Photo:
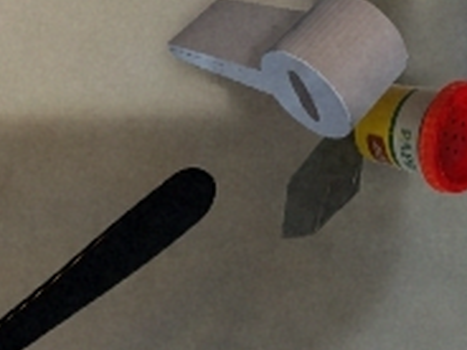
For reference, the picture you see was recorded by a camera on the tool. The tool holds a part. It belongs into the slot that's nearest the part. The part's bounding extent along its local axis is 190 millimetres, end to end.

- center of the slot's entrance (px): (303,96)
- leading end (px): (212,177)
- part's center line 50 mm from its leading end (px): (75,286)
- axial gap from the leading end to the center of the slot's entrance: 42.9 mm
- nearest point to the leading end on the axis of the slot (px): (211,188)
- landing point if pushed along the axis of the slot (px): (307,82)

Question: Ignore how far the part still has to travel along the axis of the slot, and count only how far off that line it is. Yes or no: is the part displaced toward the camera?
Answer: Yes

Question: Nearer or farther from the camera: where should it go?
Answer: farther

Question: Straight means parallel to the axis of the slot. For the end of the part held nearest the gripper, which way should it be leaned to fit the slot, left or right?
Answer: right

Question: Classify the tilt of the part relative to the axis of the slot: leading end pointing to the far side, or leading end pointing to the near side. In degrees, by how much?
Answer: 0 deg
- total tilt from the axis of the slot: 4 deg
